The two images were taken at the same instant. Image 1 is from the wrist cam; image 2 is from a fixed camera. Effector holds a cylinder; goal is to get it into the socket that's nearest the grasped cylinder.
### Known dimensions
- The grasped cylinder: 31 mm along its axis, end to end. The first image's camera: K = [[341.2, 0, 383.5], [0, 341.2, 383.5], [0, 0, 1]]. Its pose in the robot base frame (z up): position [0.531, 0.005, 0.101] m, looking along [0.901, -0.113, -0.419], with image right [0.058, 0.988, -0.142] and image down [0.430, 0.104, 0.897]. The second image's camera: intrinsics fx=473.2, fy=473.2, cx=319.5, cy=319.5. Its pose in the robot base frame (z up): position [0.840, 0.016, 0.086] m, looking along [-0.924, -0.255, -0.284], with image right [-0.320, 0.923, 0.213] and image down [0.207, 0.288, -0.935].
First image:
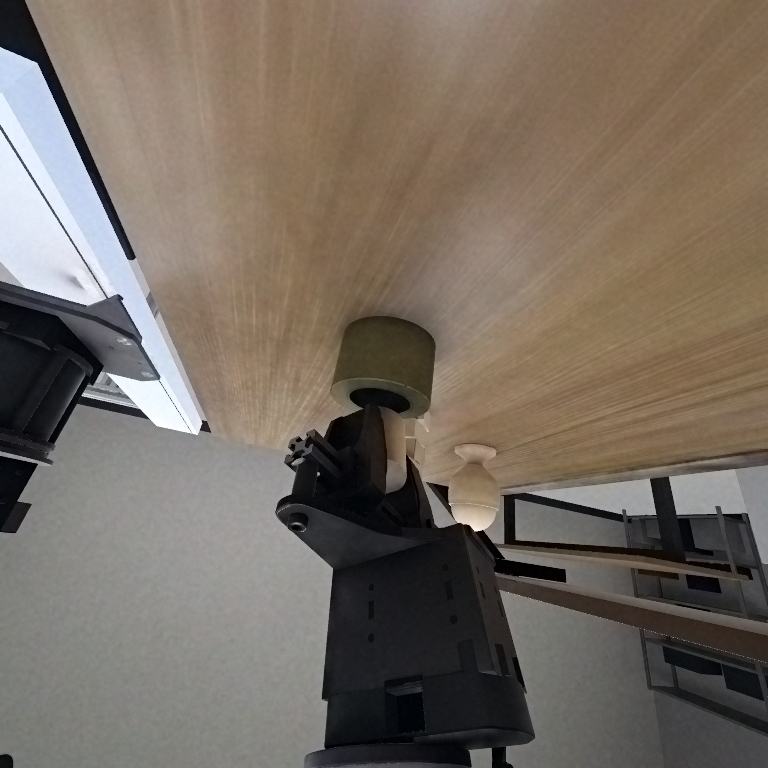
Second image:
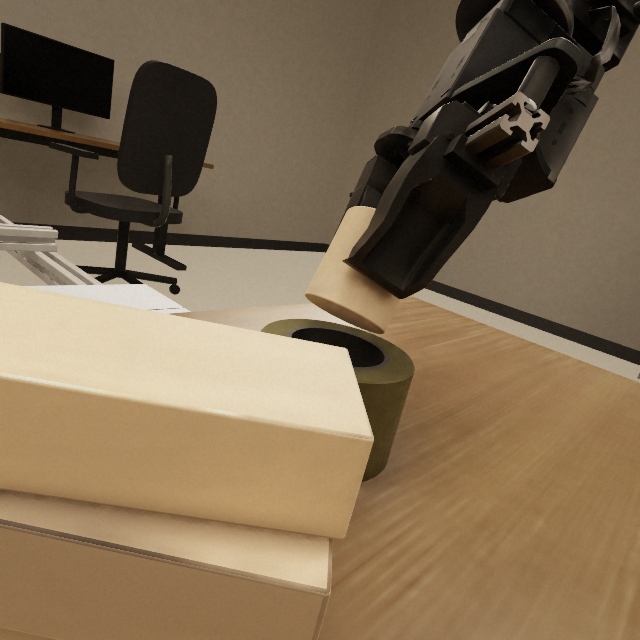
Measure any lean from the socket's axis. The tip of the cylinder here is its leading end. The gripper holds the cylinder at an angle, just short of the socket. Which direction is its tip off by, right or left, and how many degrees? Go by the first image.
Left, 4 degrees

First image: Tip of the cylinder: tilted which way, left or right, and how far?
4° to the left

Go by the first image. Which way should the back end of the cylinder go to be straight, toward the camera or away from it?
Away from the camera, by 26°.

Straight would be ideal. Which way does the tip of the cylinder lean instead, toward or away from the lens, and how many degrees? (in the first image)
Away from the lens, 26°

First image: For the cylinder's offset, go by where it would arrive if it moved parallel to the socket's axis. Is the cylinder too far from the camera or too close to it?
Too far from the camera, by 4 mm.

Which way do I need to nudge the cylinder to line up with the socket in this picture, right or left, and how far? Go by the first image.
Left, 1 mm

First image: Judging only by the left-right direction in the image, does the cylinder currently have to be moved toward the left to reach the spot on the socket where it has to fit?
Yes
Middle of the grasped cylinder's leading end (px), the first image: x=377, y=426
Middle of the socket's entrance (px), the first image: x=379, y=401
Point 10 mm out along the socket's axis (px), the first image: x=376, y=419
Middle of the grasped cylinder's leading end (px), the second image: x=343, y=314
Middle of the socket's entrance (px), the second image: x=338, y=345
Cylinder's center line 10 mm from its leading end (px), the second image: x=357, y=287
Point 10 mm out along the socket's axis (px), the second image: x=344, y=317
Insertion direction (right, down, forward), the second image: [-0.21, 0.93, 0.28]
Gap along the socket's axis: 12 mm
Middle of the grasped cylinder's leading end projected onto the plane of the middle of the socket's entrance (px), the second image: x=335, y=349
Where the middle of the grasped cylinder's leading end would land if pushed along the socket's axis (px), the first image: x=381, y=404

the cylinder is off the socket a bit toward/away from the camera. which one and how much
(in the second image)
toward, 4 mm

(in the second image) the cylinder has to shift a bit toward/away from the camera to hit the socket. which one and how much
away, 4 mm
